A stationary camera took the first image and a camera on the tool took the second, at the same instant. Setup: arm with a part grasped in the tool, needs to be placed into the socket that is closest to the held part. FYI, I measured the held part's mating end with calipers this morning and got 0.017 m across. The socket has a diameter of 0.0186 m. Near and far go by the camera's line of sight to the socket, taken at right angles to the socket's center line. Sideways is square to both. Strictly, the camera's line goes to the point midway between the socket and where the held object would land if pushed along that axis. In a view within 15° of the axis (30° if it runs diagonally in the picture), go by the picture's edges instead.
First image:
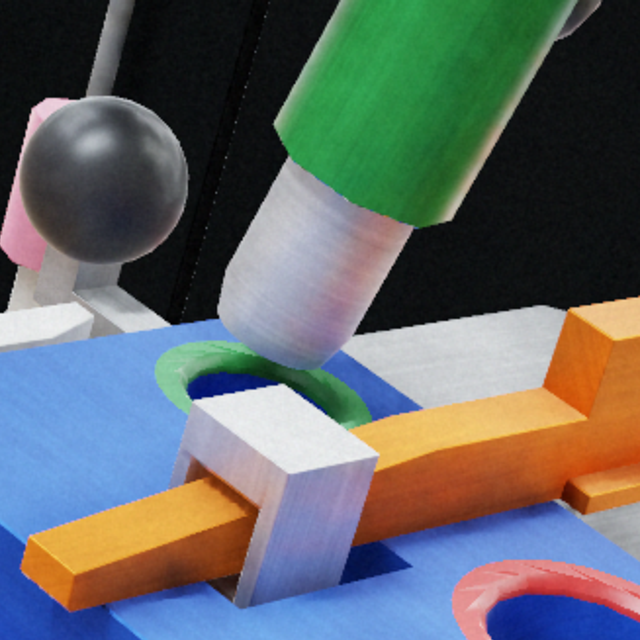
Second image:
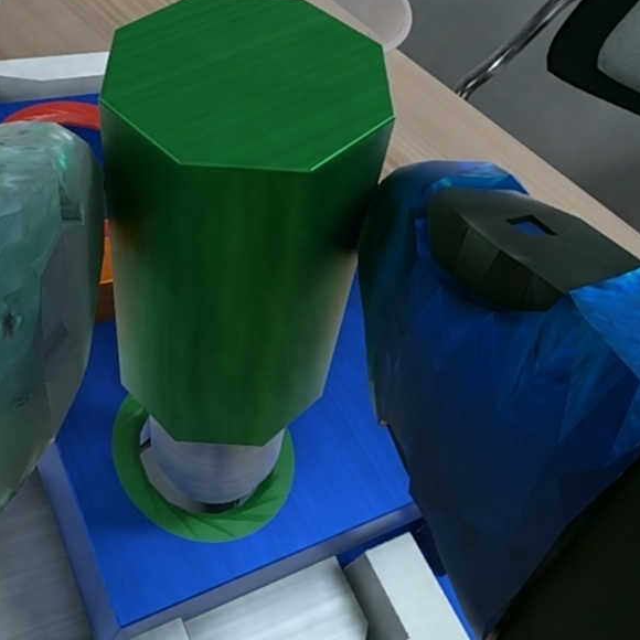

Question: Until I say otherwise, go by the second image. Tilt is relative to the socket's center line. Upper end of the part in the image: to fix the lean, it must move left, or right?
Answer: right
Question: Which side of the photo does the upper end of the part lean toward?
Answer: The left.
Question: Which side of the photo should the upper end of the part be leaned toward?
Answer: The right.
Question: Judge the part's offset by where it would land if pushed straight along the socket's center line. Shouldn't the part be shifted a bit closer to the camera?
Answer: No
